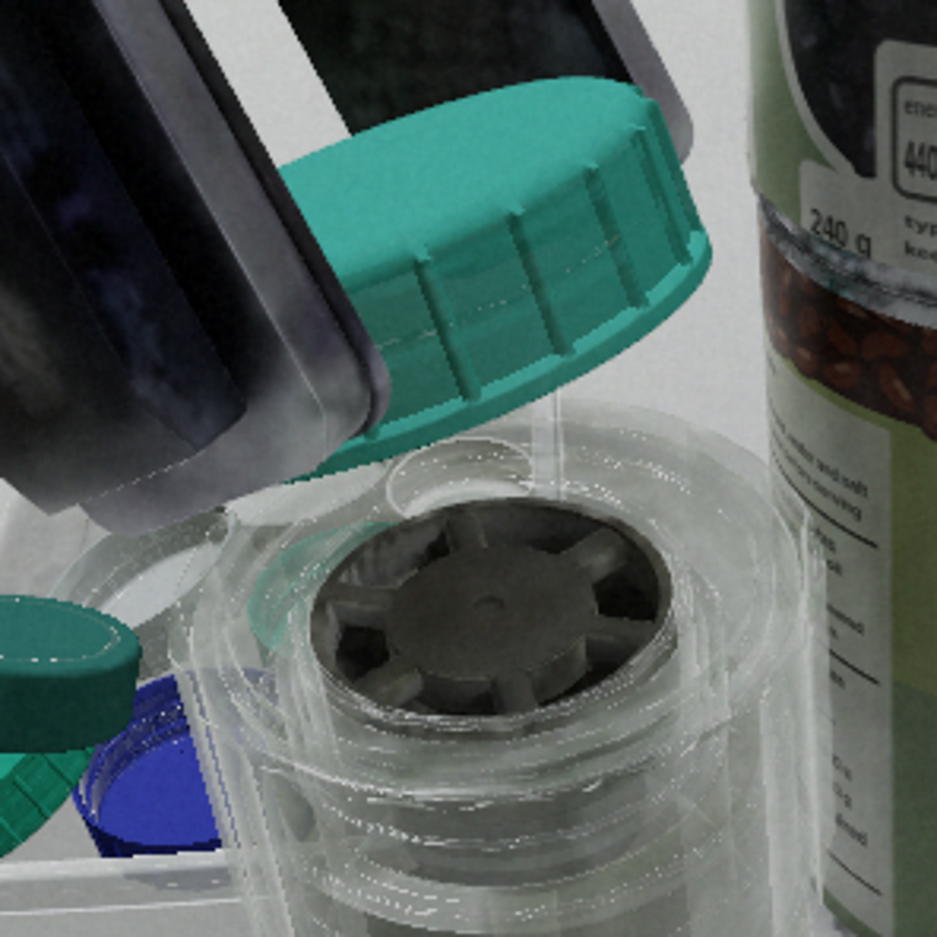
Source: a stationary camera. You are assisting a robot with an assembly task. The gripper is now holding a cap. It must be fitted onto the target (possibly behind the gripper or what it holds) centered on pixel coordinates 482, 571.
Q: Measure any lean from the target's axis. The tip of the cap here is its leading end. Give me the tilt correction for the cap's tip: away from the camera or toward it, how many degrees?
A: Away from the camera, 14°

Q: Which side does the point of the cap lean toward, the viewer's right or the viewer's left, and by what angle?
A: The viewer's right, 11°

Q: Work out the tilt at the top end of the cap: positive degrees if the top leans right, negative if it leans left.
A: -11°

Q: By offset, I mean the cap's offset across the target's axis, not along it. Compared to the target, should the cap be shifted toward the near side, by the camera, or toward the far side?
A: Toward the near side, 0.7 mm.

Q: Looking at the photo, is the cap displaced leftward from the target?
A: Yes

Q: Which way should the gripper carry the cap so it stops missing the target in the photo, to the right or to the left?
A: It should carry it to the right.
